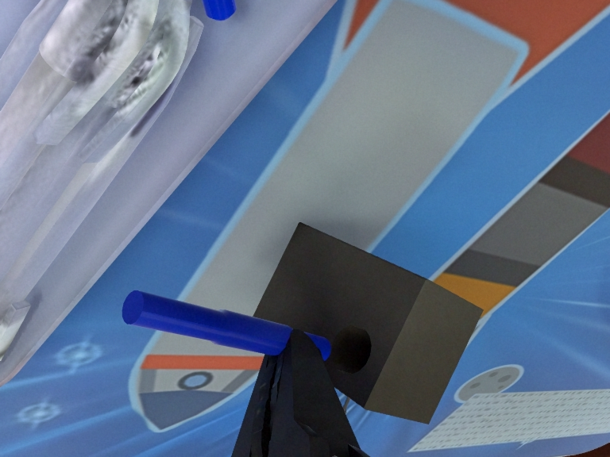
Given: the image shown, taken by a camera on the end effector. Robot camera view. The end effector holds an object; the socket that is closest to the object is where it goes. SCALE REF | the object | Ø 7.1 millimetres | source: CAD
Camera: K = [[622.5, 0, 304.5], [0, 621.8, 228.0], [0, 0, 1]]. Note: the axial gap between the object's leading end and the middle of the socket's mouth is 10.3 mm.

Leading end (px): [323, 350]
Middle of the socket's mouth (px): [350, 349]
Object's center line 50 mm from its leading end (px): [159, 313]
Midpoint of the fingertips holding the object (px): [291, 330]
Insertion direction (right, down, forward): [0.64, 0.34, 0.69]
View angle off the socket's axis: 38 degrees
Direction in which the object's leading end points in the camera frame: [0.63, 0.28, 0.73]
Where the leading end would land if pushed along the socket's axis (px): [349, 358]
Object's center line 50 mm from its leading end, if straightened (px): [157, 296]
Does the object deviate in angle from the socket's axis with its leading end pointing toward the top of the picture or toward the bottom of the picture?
Up
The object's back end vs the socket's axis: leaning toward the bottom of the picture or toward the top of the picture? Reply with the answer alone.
Down
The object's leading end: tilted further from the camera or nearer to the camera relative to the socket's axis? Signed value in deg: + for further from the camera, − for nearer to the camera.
3
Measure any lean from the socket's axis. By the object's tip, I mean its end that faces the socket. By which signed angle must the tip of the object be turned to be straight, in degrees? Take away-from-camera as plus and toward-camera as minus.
-3°
